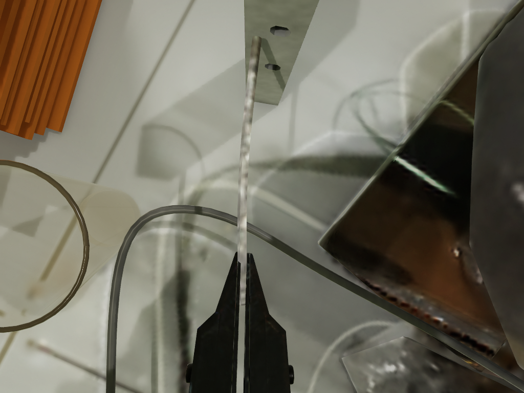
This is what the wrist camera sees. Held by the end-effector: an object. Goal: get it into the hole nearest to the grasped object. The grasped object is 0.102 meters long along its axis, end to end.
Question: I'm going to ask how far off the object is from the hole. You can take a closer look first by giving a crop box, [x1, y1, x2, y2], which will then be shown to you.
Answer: [200, 0, 320, 120]
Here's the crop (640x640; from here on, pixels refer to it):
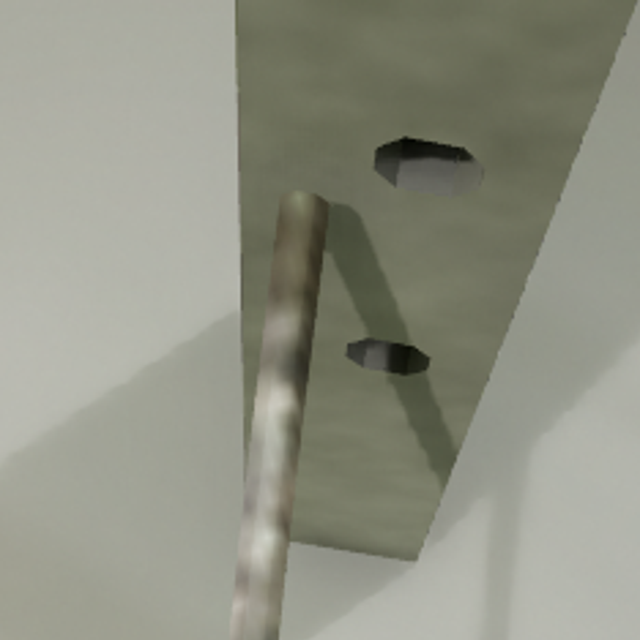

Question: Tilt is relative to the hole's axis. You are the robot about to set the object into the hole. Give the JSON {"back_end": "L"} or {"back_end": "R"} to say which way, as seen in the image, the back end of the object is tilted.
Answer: {"back_end": "R"}

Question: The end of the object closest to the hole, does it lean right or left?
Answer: It leans left.

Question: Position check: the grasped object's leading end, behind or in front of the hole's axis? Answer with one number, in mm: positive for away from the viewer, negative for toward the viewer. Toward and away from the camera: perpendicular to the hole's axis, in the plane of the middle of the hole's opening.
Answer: 1.6

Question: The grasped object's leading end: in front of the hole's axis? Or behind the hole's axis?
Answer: behind
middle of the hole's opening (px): (428, 168)
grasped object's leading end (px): (304, 202)
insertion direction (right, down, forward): [0.15, -0.99, -0.04]
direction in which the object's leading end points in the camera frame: [0.05, -1.00, -0.04]

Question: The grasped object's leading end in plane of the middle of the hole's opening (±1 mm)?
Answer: no
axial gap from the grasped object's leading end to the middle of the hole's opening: 3.0 mm
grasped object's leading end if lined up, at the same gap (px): (422, 212)
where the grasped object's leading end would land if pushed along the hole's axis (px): (310, 159)
